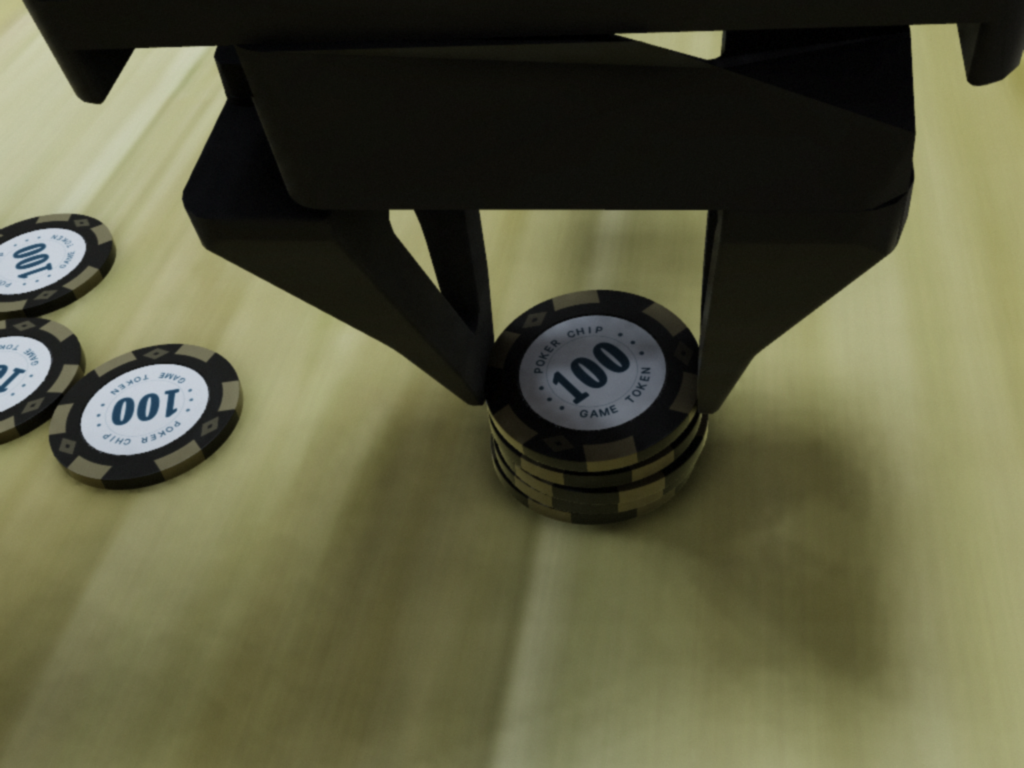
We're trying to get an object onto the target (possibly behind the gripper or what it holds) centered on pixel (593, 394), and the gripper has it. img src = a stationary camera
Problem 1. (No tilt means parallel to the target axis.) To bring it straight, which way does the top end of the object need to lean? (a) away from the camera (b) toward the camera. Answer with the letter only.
a

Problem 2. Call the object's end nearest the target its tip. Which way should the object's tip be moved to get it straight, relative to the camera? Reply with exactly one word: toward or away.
toward

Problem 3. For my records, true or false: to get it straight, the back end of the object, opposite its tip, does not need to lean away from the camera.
False

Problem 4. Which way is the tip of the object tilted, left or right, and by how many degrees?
Right, 2 degrees

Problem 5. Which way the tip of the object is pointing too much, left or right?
It points too much to the right.
